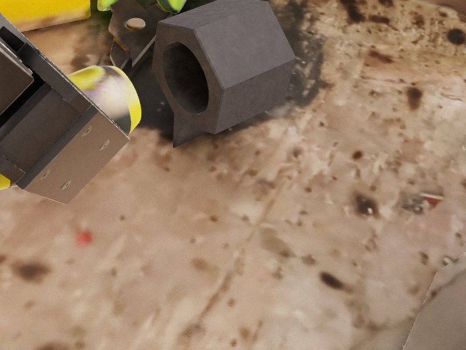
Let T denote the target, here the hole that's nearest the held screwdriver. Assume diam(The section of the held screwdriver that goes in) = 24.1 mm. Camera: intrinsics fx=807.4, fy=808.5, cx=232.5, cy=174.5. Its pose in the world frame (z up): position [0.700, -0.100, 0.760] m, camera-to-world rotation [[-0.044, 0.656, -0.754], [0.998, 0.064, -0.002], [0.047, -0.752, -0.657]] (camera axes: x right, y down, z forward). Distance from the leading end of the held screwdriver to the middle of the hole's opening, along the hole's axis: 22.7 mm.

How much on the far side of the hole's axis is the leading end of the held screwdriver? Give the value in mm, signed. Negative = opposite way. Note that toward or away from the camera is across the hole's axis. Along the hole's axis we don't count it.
-3.6

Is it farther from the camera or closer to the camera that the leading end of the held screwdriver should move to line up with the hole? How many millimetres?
farther, 3.6 mm

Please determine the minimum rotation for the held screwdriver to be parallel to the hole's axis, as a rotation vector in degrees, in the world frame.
[-1, -1, 0]

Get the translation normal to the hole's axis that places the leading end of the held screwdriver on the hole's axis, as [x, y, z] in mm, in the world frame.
[-0.9, -0.8, -4.1]

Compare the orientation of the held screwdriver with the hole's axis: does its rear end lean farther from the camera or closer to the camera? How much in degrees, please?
farther, 0.8 degrees

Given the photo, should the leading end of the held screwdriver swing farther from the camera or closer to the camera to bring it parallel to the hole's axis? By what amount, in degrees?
farther, 0.8 degrees

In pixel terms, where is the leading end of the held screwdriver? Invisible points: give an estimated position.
x=127, y=94

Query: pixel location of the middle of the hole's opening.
x=184, y=78

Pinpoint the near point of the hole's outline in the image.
x=203, y=71

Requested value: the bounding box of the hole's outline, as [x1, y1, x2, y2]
[162, 41, 208, 114]

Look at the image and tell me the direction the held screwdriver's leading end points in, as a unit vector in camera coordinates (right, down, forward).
[0.77, -0.41, 0.49]

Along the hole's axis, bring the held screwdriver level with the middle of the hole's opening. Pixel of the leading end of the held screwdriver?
x=187, y=69

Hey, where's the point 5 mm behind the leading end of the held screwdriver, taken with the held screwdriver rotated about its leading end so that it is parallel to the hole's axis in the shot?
x=113, y=99

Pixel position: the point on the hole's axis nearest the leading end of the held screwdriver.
x=125, y=103
